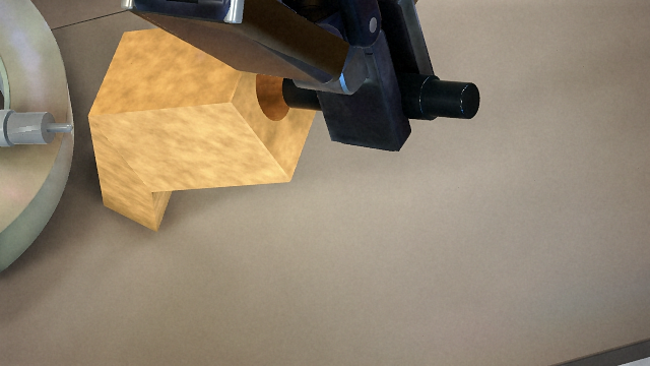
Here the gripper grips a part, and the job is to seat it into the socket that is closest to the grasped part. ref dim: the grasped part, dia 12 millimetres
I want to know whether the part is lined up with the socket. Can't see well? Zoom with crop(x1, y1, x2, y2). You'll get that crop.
crop(220, 0, 480, 260)
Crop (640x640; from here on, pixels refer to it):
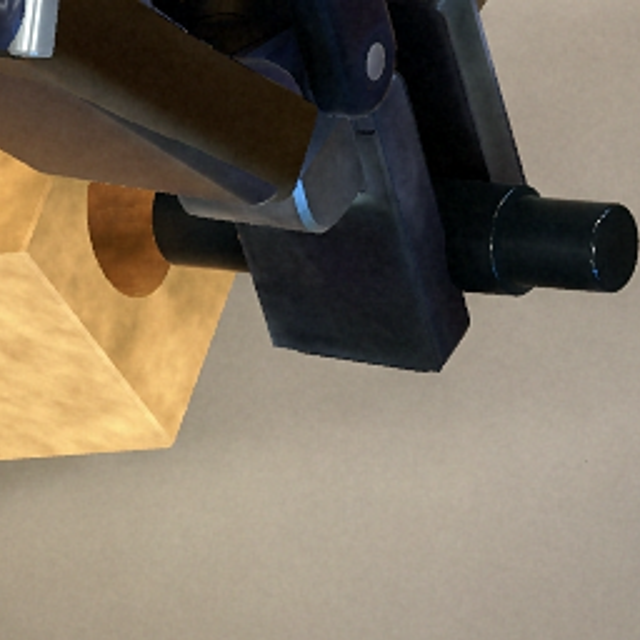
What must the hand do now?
Tilt the part's rear end 8 degrees toward the top of the picture and 3 degrees to the far side, pivoting on its leading end. Then push it straight in.
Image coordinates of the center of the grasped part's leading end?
(181, 212)
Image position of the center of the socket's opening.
(131, 217)
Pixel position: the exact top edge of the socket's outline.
(124, 137)
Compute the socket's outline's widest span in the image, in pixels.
162
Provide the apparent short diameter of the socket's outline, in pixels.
88
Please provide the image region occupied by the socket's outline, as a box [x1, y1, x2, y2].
[86, 137, 176, 298]
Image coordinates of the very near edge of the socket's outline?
(87, 222)
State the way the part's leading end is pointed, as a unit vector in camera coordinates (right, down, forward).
[-0.82, -0.09, 0.56]
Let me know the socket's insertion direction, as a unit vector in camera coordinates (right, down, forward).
[-0.84, 0.06, 0.54]
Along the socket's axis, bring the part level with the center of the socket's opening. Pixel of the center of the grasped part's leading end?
(132, 217)
